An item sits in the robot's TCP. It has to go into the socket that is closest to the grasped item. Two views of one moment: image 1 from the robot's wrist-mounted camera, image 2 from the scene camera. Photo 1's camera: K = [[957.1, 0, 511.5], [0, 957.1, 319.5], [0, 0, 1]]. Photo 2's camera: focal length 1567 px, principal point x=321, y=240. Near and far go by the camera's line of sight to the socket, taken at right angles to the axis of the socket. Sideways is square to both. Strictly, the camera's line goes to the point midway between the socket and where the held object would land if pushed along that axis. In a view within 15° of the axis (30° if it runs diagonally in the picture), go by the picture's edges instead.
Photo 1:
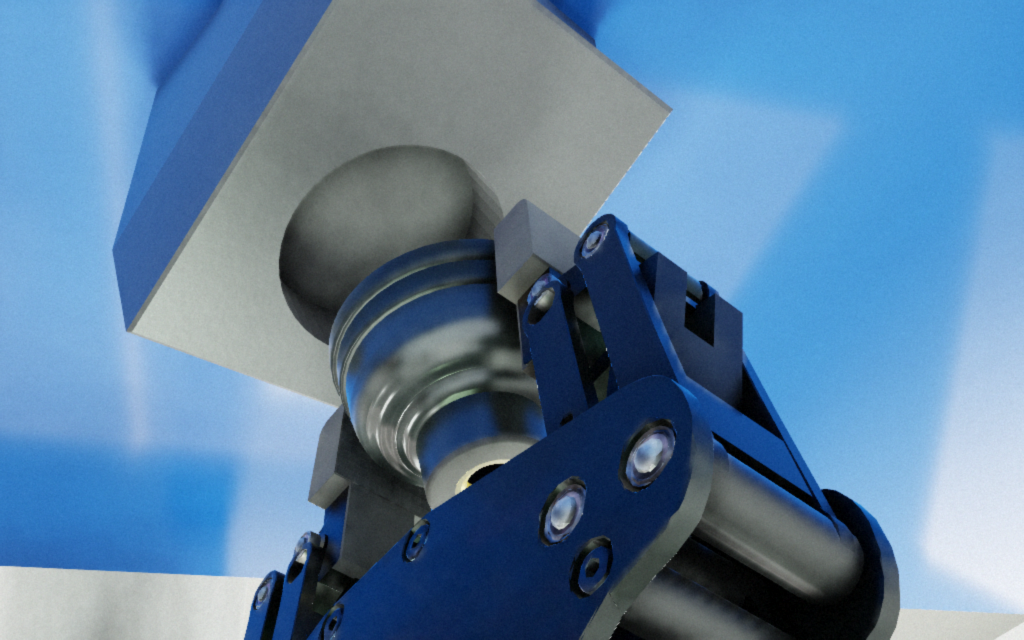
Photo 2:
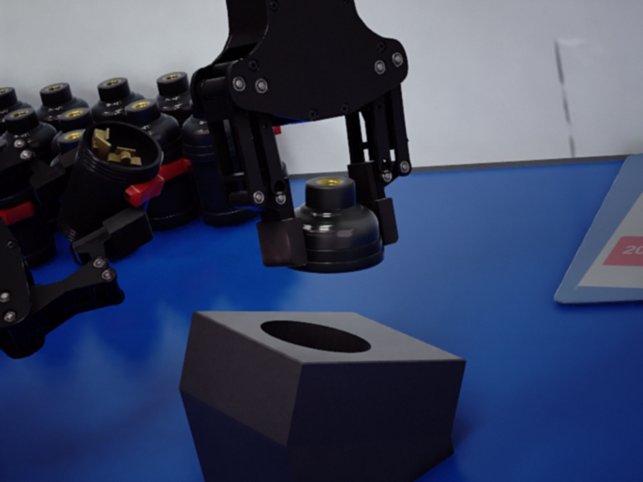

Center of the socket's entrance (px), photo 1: x=397, y=256
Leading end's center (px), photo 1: x=456, y=339
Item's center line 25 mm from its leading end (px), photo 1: x=486, y=453
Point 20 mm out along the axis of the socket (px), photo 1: x=432, y=308
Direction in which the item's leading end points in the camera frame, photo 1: [-0.22, -0.65, 0.73]
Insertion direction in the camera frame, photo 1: [-0.40, -0.51, 0.77]
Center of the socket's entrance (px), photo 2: x=315, y=336
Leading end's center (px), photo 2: x=331, y=259
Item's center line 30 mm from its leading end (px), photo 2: x=330, y=184
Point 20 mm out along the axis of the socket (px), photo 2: x=325, y=287
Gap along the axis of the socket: 31.2 mm
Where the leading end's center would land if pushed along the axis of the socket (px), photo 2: x=316, y=335
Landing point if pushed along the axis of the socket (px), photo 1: x=398, y=252
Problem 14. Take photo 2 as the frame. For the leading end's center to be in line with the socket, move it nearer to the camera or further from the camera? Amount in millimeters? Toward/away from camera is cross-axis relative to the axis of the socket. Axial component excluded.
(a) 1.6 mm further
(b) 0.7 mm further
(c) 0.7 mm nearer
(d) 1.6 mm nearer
c
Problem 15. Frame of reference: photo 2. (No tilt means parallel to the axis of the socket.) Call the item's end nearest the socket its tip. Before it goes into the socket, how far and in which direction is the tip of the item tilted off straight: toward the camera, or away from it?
6° away from the camera
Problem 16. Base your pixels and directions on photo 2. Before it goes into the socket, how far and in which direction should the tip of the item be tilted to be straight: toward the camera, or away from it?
6° toward the camera
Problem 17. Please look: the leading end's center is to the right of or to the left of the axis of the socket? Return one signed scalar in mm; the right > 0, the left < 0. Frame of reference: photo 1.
0.5
